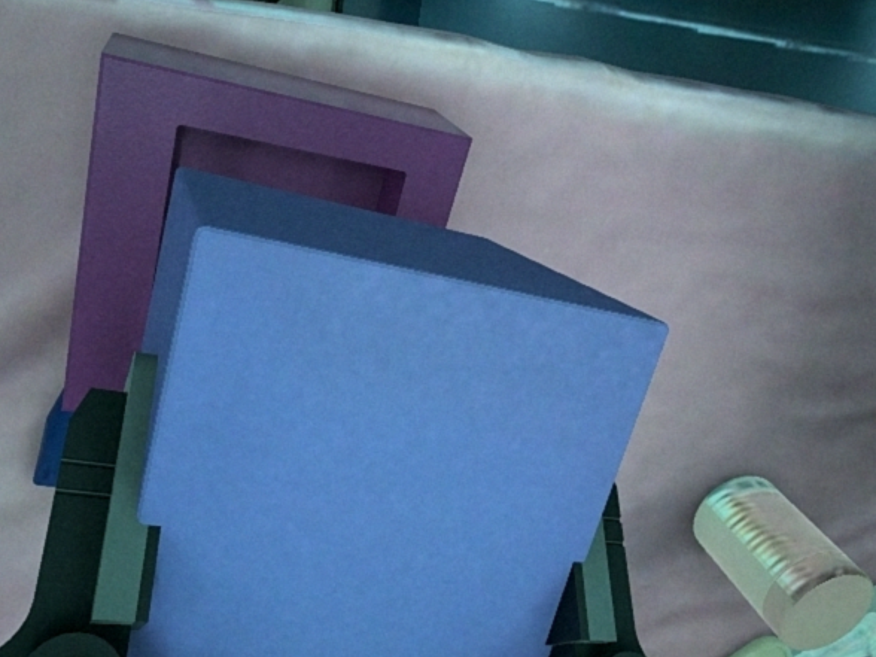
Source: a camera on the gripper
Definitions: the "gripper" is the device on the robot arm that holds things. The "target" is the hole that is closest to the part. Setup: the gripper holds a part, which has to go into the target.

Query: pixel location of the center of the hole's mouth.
(275, 257)

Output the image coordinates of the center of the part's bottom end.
(307, 357)

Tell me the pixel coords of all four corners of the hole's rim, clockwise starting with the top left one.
(177, 123), (408, 172), (355, 367), (143, 341)

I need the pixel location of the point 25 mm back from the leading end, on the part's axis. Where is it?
(330, 398)

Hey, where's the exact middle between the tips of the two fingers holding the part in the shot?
(363, 412)

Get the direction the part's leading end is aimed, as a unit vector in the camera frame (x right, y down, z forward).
[-0.29, -0.29, 0.91]

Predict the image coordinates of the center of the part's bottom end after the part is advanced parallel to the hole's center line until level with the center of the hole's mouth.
(270, 228)

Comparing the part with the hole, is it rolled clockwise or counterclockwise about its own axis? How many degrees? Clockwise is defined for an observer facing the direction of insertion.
2° clockwise

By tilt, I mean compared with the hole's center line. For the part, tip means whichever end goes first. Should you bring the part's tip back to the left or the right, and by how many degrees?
The right, 5°

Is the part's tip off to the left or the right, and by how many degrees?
The left, 5°

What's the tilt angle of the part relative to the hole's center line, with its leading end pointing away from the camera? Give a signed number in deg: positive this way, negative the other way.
9

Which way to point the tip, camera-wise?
Toward the camera.

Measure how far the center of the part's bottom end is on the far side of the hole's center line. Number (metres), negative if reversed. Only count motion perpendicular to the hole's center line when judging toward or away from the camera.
-0.0102

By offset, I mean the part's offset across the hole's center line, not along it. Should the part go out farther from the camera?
Yes

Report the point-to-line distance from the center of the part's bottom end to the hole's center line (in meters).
0.0102
